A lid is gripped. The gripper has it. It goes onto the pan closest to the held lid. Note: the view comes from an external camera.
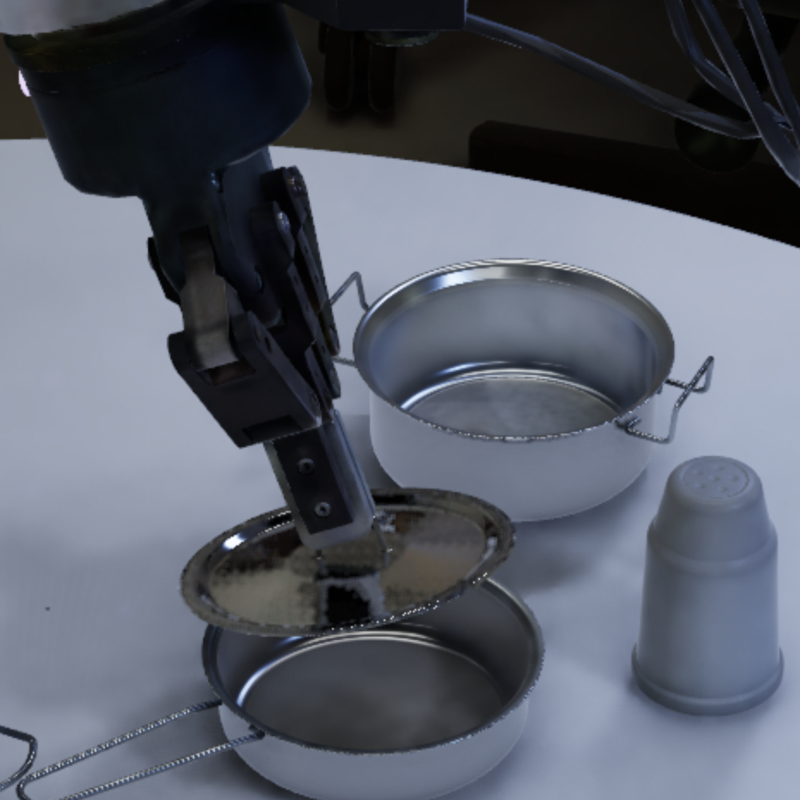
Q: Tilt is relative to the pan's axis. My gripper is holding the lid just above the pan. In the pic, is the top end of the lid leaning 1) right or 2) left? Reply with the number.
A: 2
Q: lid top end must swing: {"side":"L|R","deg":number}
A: {"side":"R","deg":9.3}
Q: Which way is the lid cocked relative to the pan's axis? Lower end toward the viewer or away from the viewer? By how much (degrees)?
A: Toward, 12.5°
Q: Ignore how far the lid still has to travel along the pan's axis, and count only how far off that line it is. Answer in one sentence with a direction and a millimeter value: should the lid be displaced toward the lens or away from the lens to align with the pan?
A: It should be displaced 13.2 mm toward the lens.
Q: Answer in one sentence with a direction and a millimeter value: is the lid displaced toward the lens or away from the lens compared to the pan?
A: It is displaced 13.2 mm away from the lens.
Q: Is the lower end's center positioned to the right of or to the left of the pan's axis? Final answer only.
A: Left
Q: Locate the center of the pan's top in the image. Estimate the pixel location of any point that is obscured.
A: x=373, y=648
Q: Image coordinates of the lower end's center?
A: x=352, y=561
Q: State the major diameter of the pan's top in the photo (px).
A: 344 px
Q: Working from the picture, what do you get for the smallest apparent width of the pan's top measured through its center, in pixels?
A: 205 px
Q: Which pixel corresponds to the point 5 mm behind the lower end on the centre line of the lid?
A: x=349, y=546
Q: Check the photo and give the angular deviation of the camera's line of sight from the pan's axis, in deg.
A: 52.7°
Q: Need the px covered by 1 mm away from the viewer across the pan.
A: 2.1
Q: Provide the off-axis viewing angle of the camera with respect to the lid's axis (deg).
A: 66.5°
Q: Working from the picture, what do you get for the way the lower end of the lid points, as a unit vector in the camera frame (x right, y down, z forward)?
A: [0.13, 0.90, 0.42]
